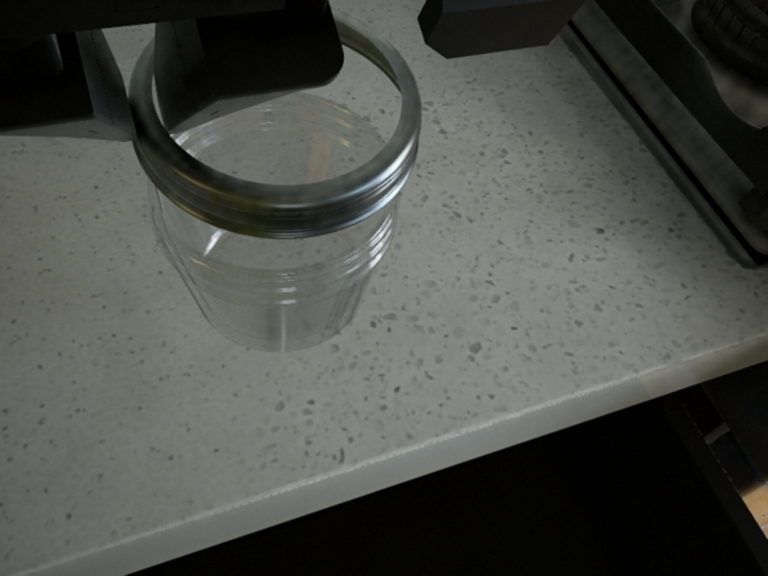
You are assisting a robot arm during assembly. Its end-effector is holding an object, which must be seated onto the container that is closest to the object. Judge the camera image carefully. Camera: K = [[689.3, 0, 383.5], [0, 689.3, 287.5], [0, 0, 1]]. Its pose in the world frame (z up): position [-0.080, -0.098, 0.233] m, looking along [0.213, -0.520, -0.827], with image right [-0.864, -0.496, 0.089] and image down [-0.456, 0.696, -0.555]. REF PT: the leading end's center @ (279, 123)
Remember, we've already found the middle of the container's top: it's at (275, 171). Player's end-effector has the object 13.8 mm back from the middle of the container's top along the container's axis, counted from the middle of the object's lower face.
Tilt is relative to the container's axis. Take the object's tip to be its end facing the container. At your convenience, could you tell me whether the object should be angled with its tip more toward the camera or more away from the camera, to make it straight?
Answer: Toward

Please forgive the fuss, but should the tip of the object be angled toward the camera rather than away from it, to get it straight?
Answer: Yes

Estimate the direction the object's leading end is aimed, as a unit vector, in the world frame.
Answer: [0.09, -0.02, -1.00]

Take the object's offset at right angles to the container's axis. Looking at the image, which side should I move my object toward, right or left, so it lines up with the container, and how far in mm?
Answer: Left, 2.2 mm

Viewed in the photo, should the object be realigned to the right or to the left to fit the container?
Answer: Left

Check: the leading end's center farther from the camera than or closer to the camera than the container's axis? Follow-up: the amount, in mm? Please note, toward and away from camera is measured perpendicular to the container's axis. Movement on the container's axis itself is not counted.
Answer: 7.9 mm farther

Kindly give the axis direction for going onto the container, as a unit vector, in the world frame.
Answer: [0.00, 0.00, -1.00]

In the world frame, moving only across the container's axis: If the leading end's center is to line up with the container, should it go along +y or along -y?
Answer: +y
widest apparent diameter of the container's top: 255 px
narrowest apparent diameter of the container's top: 186 px
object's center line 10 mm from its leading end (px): (280, 100)
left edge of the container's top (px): (144, 175)
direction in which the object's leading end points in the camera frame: [-0.15, 0.50, 0.85]
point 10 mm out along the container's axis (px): (274, 149)
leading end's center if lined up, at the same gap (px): (273, 140)
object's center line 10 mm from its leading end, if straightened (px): (278, 98)
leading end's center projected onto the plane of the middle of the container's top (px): (280, 154)
